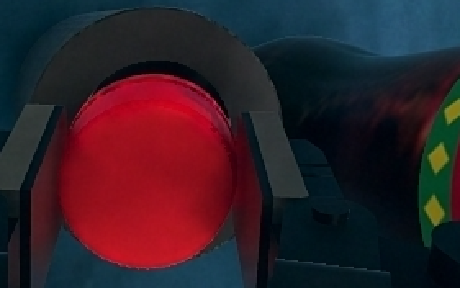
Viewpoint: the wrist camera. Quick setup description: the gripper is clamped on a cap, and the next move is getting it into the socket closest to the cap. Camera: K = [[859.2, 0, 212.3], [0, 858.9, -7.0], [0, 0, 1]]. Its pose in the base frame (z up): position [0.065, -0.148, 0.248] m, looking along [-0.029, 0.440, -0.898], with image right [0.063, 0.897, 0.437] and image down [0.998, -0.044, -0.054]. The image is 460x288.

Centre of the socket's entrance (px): (155, 136)
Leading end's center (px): (151, 155)
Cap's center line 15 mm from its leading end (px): (150, 186)
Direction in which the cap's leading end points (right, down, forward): [-0.06, -0.16, 0.98]
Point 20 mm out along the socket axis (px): (151, 152)
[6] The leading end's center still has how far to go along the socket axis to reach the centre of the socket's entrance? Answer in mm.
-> Hard to tell when looking along the axis: probably 8 to 27 mm. A side view would help.
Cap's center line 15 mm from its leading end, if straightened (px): (148, 170)
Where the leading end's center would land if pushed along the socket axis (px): (154, 137)
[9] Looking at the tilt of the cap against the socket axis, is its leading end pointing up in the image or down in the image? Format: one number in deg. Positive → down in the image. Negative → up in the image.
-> -10.0
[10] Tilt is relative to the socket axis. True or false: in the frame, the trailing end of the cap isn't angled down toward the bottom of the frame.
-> False
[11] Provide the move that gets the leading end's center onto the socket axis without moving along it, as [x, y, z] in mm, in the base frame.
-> [-0.2, 0.1, 0.1]
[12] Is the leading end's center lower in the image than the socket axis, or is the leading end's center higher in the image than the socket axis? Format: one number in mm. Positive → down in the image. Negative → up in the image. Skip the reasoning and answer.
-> 0.2
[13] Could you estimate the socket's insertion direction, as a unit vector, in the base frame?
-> [-0.02, 0.40, -0.91]
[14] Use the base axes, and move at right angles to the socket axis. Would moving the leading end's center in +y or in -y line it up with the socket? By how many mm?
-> +y, 0.1 mm
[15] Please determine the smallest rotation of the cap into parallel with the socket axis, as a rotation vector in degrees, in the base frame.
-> [1, -9, -4]
